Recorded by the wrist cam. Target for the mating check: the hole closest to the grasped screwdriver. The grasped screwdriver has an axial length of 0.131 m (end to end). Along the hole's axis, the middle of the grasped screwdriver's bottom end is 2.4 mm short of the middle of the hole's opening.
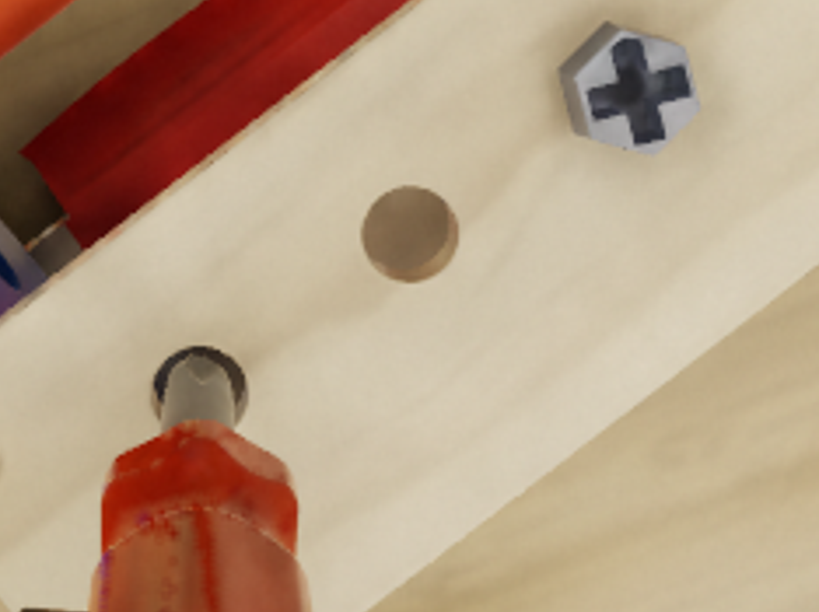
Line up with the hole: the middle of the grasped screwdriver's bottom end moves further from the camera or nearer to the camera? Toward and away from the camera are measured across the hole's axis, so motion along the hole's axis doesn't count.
Further
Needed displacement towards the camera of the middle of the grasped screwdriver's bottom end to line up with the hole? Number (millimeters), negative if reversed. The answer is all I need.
-4.8
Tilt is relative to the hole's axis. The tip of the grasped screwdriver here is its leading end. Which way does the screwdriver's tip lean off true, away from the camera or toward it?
Toward
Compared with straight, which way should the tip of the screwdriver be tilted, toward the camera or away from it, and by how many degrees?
Away from the camera, 4.9°
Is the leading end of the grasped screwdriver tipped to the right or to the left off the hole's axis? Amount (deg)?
Right, 0.4°
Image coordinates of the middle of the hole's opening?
(200, 394)
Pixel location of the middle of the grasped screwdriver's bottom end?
(197, 367)
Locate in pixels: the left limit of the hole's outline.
(151, 395)
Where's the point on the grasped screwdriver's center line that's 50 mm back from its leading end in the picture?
(198, 506)
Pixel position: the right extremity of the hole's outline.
(248, 392)
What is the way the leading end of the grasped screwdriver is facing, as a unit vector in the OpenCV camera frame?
[-0.01, -0.13, 0.99]
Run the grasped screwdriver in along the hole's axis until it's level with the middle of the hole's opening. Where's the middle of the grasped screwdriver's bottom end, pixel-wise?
(197, 363)
